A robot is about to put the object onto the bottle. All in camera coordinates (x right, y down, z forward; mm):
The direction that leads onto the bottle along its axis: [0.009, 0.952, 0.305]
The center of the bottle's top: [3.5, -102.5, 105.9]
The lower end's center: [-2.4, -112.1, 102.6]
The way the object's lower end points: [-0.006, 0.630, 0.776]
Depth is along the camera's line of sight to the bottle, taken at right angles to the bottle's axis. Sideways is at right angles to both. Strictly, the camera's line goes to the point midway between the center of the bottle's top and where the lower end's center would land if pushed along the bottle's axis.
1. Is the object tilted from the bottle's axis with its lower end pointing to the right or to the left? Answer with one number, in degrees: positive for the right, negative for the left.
-1
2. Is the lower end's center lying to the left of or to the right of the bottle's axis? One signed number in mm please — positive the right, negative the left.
-6
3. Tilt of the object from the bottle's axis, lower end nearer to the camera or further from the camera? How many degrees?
33° further
